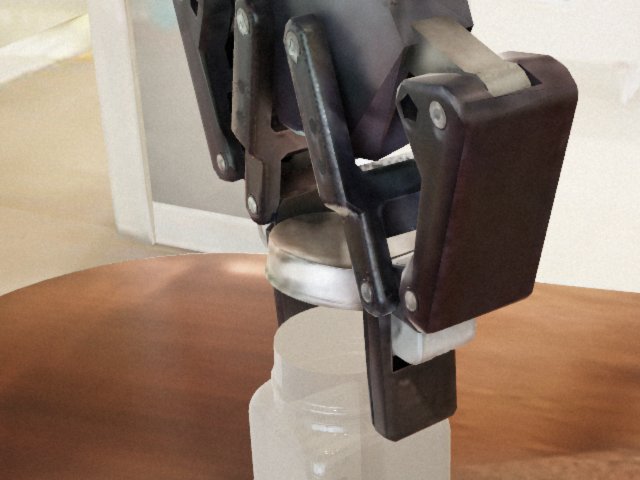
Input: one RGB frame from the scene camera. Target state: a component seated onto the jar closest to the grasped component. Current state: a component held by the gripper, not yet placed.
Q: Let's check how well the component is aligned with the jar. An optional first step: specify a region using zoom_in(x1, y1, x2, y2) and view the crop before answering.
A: zoom_in(230, 180, 510, 460)
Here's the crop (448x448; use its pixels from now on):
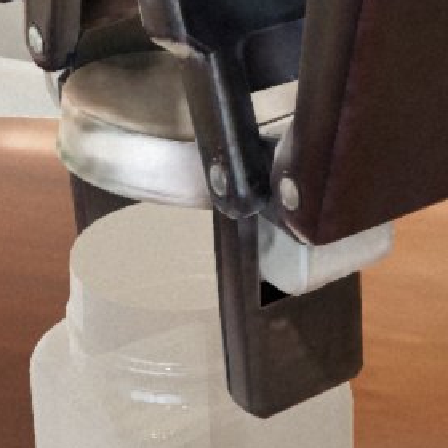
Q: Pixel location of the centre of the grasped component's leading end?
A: x=197, y=155
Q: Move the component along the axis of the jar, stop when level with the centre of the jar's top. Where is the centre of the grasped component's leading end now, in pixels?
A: x=200, y=236
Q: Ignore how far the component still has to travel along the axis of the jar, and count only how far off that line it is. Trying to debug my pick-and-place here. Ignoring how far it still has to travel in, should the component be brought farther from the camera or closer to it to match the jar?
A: Closer
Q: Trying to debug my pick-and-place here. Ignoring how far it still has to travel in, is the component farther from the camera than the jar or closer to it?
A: Farther
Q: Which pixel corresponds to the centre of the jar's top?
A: x=182, y=249
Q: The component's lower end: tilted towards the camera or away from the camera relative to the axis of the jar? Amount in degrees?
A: 6° towards
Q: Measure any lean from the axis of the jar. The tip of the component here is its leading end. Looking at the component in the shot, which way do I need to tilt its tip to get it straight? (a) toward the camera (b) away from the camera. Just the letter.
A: b
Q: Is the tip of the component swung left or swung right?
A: It's swung left.
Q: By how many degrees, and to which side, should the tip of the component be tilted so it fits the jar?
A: 6° to the right
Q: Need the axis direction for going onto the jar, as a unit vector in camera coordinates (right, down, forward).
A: [0.05, 0.90, 0.44]
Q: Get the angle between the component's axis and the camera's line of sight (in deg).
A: 68
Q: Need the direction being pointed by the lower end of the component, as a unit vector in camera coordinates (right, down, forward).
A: [-0.06, 0.94, 0.34]
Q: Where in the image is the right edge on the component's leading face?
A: x=339, y=163
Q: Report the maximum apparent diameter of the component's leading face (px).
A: 285
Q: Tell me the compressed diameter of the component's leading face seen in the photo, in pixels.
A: 104
